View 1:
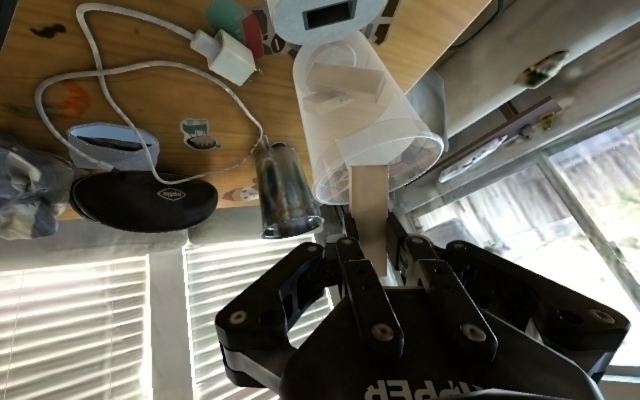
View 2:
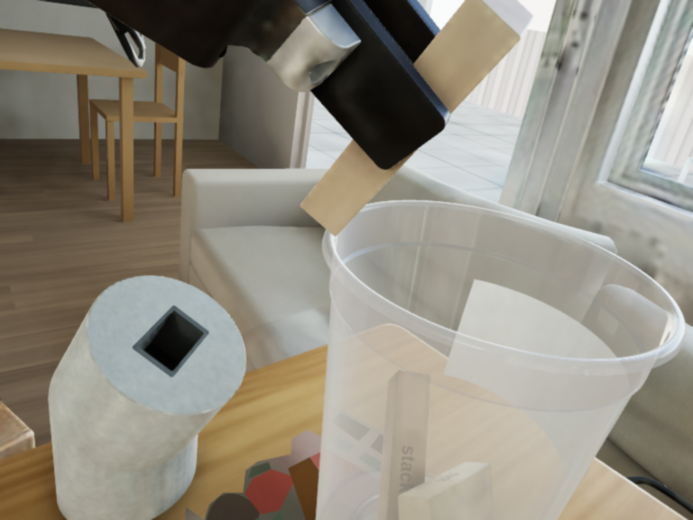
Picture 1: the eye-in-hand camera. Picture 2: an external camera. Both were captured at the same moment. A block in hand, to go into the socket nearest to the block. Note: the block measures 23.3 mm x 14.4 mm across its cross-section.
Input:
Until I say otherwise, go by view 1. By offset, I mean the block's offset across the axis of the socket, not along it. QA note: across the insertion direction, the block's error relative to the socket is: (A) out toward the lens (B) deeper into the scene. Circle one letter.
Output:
B
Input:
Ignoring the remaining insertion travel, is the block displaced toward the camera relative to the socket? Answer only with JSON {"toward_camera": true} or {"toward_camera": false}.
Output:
{"toward_camera": false}
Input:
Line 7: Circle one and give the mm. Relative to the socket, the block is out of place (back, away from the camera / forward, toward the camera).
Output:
Back, away from the camera, 16 mm
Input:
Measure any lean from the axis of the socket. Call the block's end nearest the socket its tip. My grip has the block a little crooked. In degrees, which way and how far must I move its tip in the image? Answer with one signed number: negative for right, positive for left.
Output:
10°
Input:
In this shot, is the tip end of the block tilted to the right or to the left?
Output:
It's tilted to the right.
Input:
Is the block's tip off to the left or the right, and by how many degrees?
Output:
The right, 10°
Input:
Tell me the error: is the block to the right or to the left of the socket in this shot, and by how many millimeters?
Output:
To the right, 6 millimeters
